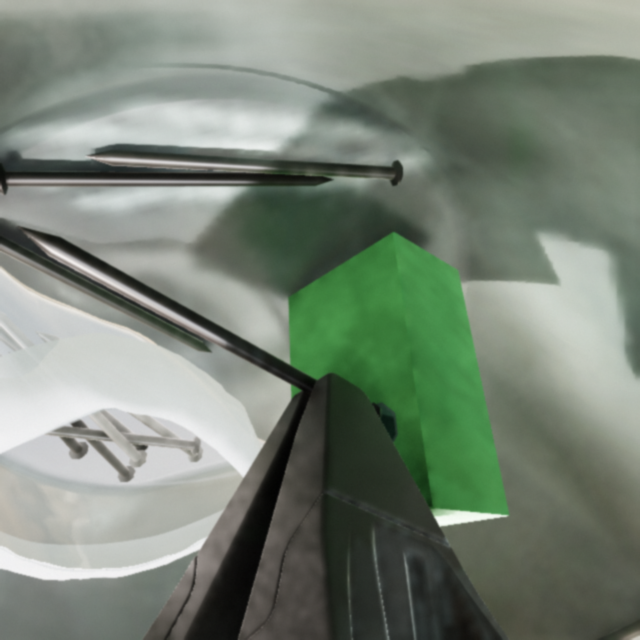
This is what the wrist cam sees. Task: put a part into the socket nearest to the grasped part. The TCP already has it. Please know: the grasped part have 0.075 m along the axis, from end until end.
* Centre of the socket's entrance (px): [376, 429]
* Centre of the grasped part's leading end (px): [371, 418]
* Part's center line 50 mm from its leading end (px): [170, 308]
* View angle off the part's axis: 48°
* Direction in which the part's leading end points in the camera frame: [0.72, 0.46, 0.52]
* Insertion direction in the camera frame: [0.73, 0.28, 0.62]
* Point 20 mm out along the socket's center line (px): [311, 414]
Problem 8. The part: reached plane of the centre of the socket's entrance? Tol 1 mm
No
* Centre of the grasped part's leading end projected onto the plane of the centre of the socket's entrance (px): [392, 423]
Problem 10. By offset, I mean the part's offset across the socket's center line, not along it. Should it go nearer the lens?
No
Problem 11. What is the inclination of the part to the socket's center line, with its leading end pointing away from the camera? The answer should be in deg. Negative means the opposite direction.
-4
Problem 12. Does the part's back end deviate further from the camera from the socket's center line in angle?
Yes
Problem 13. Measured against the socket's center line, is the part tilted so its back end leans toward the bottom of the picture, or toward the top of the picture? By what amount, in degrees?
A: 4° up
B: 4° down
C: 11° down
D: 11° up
D
